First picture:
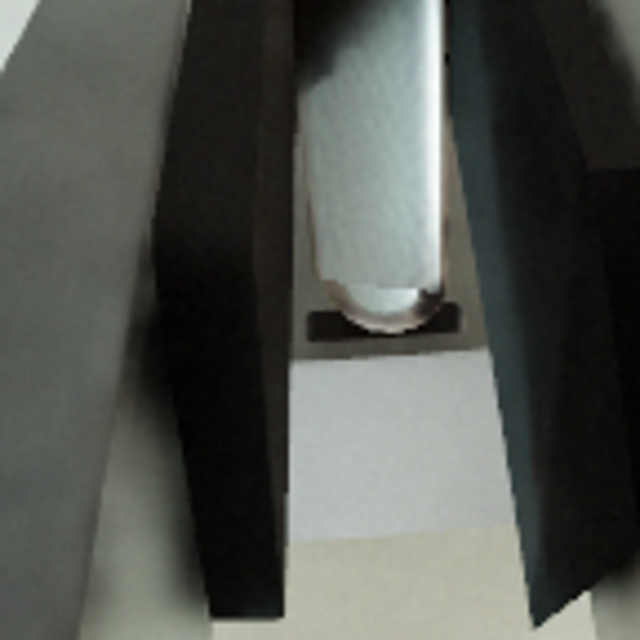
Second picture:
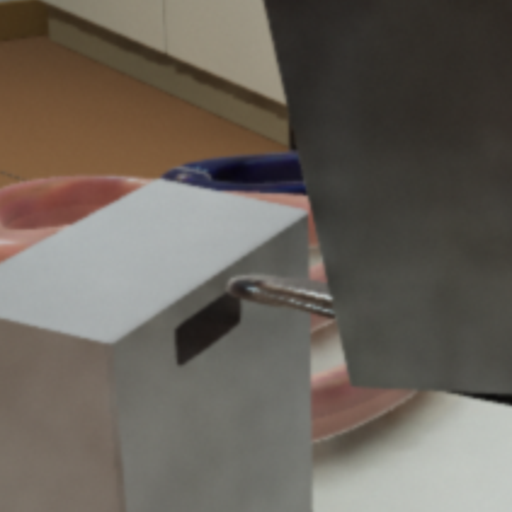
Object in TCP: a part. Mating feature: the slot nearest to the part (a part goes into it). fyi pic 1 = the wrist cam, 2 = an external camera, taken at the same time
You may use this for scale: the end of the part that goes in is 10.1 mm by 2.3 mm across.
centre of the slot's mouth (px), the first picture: (384, 321)
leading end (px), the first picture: (384, 331)
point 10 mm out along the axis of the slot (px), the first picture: (380, 211)
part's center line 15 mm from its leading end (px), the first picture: (374, 148)
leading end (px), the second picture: (233, 280)
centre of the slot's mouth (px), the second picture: (209, 325)
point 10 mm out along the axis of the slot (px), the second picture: (300, 346)
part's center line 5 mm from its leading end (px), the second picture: (280, 291)
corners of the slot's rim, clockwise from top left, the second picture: (174, 328), (240, 282), (241, 322), (177, 370)
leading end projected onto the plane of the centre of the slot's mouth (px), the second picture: (208, 274)
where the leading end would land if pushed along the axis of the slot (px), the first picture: (385, 361)
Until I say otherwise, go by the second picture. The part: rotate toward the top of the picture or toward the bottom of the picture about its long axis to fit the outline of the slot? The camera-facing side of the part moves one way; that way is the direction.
down
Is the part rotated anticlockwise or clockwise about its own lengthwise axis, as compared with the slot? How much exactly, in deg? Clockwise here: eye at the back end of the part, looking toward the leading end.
clockwise, 19°
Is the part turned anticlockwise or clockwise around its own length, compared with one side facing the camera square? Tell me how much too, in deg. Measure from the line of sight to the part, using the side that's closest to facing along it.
anticlockwise, 9°
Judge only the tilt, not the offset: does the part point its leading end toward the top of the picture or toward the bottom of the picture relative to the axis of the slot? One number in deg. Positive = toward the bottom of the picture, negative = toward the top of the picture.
0
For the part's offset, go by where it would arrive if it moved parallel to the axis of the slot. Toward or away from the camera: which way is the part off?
Toward the camera
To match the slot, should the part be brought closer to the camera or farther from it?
Farther
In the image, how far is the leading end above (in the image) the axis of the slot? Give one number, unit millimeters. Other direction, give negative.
4.9
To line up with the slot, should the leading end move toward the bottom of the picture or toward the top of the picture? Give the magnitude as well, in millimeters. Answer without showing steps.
down, 4.9 mm
